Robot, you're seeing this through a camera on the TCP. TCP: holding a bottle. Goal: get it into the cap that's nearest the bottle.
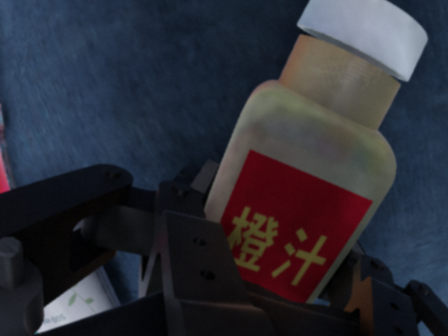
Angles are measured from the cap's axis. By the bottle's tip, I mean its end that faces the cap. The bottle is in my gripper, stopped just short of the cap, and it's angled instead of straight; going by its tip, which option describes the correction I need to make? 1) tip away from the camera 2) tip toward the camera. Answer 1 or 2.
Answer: 2
